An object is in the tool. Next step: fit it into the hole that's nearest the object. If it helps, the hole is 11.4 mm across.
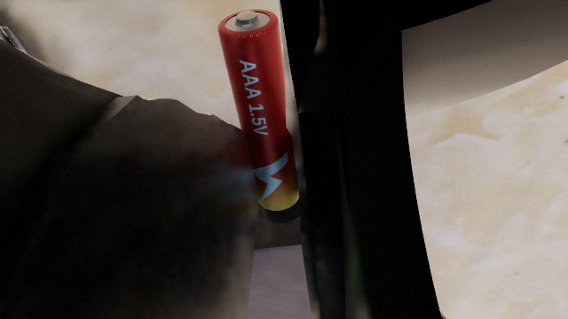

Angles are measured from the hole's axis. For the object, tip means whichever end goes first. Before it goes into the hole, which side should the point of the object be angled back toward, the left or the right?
It should be angled back toward the right.

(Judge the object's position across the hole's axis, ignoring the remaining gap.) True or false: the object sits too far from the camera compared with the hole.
False

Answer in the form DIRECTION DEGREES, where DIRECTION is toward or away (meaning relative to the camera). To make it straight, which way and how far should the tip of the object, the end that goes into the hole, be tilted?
away 2
